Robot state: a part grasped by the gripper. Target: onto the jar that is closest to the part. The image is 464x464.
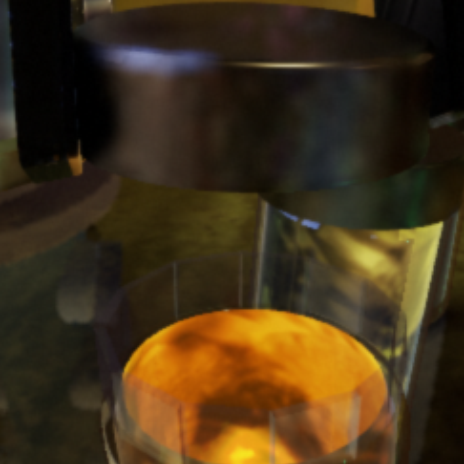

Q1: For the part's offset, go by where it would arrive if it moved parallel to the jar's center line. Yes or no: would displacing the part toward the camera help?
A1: Yes
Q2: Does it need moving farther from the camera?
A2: No.
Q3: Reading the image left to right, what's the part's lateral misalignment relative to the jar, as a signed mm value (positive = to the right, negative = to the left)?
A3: -1 mm
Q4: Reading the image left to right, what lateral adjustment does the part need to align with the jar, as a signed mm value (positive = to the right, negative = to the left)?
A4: +1 mm
